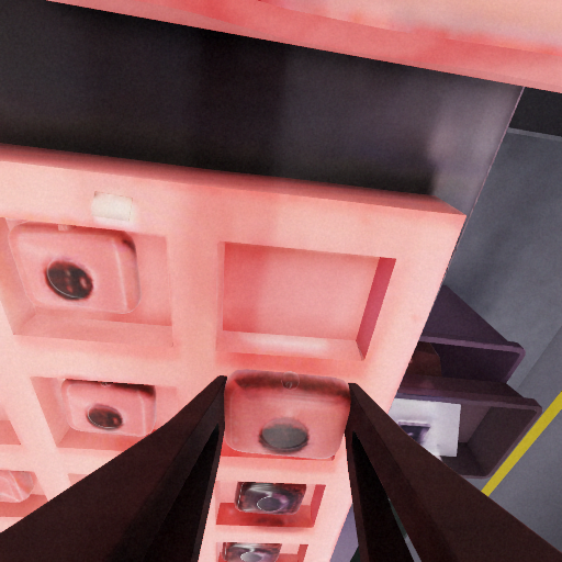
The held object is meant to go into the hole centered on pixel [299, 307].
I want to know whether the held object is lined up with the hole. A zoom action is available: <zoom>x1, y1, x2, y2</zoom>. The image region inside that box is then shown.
<zoom>120, 190, 440, 510</zoom>
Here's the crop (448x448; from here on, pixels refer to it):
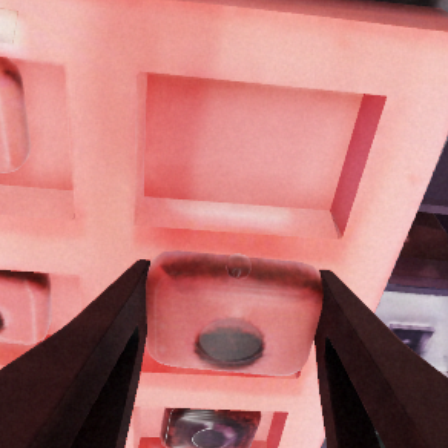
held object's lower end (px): [231, 302]
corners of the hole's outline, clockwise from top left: [135, 70], [387, 94], [342, 240], [133, 225]
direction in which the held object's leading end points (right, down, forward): [0.04, -0.49, 0.87]
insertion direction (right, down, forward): [-0.02, -0.48, 0.88]
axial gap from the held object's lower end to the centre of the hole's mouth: 22.6 mm
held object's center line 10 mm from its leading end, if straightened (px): [233, 337]
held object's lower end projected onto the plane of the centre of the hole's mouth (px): [229, 238]
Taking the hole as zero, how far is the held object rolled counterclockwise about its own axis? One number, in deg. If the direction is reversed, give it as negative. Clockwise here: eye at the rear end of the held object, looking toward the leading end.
1
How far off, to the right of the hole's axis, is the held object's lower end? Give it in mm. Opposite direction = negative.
-7.7
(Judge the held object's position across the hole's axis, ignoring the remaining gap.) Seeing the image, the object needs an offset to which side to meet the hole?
The right
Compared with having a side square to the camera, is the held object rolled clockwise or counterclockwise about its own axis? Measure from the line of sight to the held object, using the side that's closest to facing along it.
clockwise
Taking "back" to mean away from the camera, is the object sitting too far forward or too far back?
too far back
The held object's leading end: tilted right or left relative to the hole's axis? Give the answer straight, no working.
right
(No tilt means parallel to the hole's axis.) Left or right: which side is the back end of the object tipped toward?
Left
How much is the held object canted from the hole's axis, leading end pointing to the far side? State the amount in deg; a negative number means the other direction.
0
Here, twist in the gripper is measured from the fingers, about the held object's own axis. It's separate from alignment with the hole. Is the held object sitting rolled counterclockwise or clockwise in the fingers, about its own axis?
clockwise
